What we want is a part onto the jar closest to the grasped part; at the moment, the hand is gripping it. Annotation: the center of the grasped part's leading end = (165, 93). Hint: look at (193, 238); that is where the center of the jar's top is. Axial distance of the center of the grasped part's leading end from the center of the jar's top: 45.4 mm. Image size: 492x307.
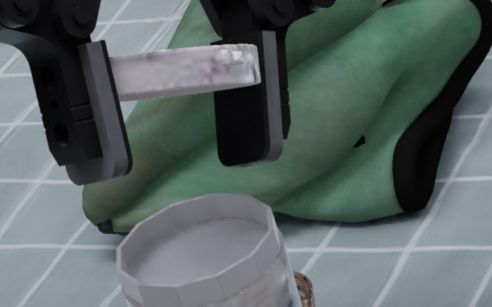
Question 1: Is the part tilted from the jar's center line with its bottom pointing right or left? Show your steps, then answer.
Bottom at (165, 93)
10 mm back along its center line: (161, 58)
If it were straight, that would be at (155, 63)
The difference has a component of 7.5 px right
At about 3.53 px/mm, that's 7.5 / 3.53 = 2.1 mm
Its upper end leans asin(2.1 / 10) = 12° that way, so its bottom points left
So: Left

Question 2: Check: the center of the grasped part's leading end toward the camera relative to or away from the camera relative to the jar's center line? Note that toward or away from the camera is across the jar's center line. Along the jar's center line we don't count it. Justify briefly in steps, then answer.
Bottom at (165, 93), jar at (193, 238)
Gap along the axis ≈ 45.4 mm
Pushed straight on, it lands at (210, 225)
Its miss has a component of 7.7 px away from the camera
Scale that way ≈ 1.7 px/mm
Offset = 7.7 / 1.7 = 4.5 mm
So: Away

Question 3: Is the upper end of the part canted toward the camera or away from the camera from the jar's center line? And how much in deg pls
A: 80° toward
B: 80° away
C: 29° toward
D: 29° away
D

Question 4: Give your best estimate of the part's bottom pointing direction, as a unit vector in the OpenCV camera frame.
[0.11, 0.99, 0.00]

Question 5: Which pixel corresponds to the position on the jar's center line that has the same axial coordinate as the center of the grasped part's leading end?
(148, 107)
